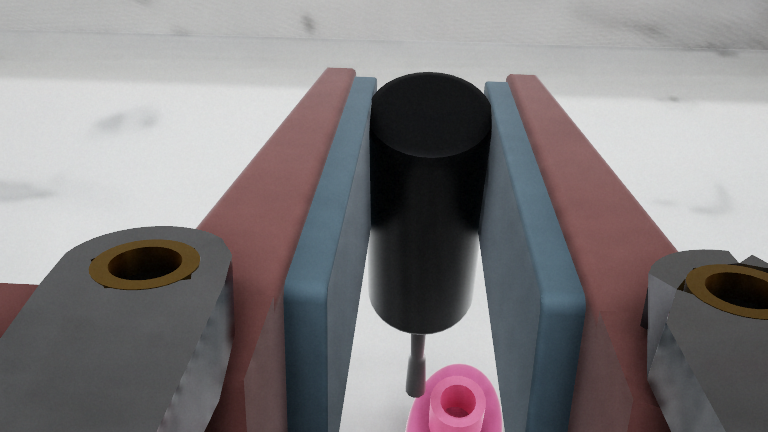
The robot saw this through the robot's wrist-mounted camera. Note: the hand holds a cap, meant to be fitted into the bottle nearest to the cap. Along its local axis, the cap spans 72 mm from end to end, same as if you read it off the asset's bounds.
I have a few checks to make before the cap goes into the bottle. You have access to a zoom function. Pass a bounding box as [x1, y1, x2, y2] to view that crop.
[310, 202, 540, 432]
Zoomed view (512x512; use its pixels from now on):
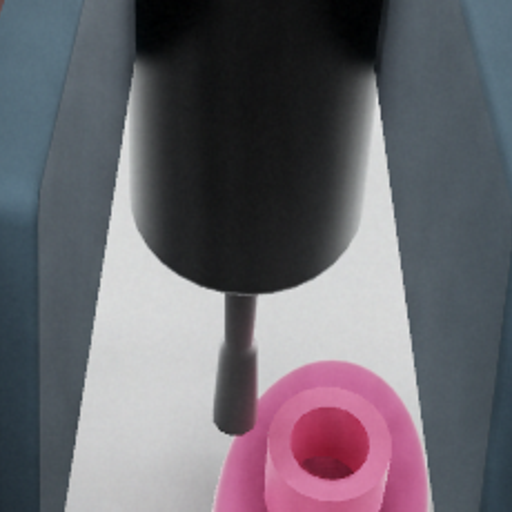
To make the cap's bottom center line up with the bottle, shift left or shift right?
right
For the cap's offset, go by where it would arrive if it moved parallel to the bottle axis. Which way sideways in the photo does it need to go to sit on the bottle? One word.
right
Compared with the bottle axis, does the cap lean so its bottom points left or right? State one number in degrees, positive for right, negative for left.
0
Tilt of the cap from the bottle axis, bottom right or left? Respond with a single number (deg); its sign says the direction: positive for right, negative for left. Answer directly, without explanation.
0
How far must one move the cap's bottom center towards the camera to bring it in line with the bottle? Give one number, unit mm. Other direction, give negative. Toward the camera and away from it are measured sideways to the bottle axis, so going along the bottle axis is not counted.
-2
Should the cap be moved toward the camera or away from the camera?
away from the camera
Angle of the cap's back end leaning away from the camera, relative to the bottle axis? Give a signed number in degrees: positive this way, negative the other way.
1
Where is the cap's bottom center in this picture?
(234, 415)
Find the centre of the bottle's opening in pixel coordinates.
(329, 442)
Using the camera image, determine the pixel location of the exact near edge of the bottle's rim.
(327, 480)
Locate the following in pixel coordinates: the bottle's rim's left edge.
(289, 438)
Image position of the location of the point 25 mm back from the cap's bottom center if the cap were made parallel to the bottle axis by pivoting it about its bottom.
(240, 265)
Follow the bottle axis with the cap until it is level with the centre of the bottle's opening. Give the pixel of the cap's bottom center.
(233, 453)
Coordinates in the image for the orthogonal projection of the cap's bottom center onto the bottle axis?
(335, 404)
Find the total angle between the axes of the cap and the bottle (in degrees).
1
